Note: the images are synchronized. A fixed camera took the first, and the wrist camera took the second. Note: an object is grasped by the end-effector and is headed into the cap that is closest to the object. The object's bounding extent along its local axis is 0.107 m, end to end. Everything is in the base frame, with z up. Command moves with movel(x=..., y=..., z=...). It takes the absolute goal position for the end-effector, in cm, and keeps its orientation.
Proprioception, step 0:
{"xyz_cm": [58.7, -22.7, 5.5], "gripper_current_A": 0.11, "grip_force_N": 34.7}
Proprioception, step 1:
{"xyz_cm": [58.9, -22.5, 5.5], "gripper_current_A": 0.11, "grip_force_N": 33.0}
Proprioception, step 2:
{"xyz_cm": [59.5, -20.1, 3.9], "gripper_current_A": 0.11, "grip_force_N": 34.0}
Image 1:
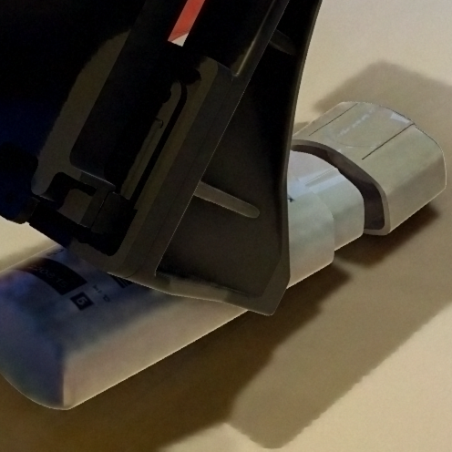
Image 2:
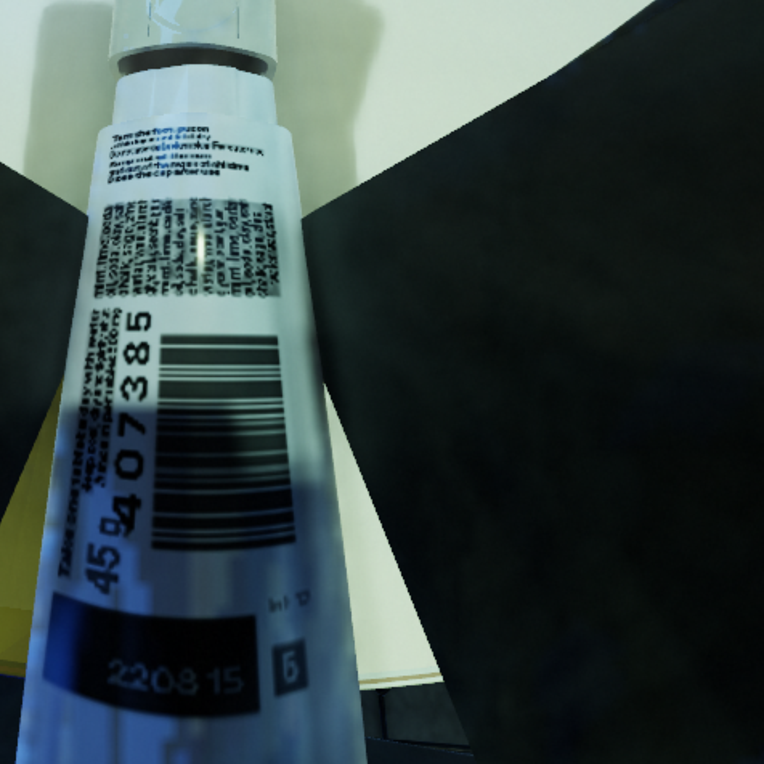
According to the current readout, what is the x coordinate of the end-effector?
59.5 cm

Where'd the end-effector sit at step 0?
[58.7, -22.7, 5.5]
